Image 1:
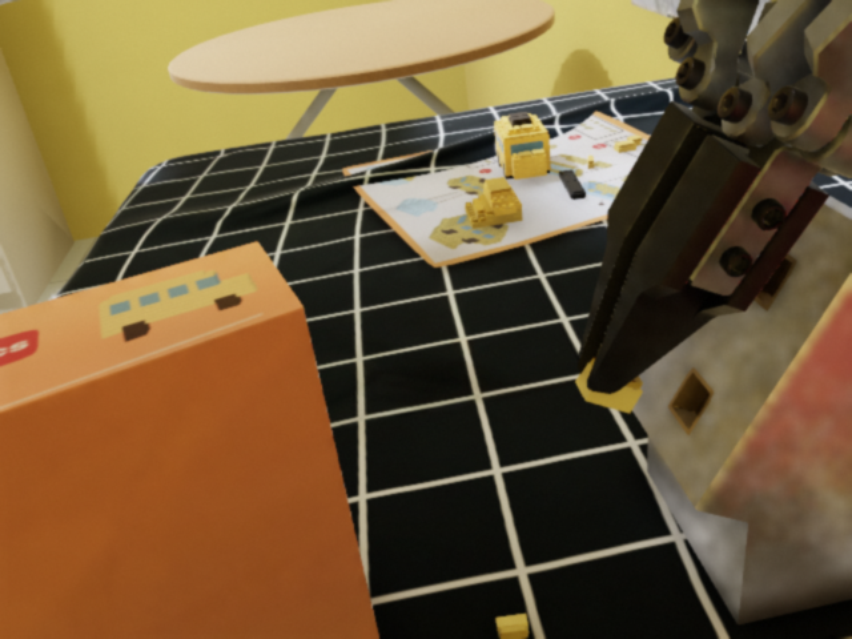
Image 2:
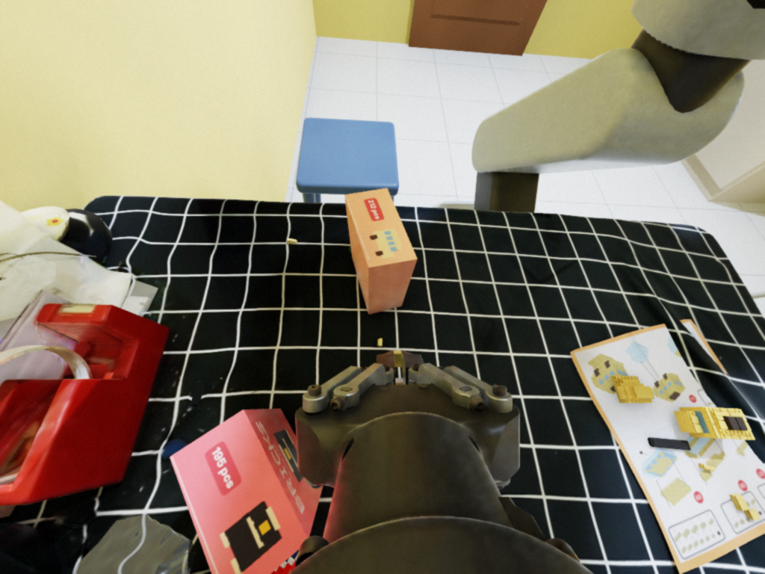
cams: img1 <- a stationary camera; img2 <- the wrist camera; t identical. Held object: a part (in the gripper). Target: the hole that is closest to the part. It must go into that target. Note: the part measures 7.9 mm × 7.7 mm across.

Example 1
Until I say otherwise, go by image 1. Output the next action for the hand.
Move the part 1.5 mm toward the top of the picture and 1.0 mm away from the viewer. Then slide it straight in.
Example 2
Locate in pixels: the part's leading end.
(631, 390)
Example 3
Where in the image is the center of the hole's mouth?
(690, 400)
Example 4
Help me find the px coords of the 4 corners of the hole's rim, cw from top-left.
(692, 371), (711, 394), (688, 430), (671, 405)
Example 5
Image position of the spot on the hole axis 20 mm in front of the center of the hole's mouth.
(617, 379)
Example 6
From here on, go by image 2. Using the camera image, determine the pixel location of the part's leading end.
(396, 365)
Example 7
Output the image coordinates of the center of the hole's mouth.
(398, 385)
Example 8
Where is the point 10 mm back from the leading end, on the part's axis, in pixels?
(397, 353)
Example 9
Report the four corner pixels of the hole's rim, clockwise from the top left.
(391, 383), (402, 382), (405, 388), (392, 388)
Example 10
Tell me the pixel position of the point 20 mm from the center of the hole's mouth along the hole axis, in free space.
(398, 361)
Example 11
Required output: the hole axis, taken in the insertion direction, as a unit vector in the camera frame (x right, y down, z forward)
[-0.03, 1.00, 0.07]
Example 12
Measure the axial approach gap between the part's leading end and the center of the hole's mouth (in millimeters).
16.4
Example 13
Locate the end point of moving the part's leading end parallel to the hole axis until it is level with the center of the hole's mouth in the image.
(396, 385)
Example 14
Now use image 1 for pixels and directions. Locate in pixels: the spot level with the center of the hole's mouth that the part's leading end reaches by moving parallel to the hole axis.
(691, 407)
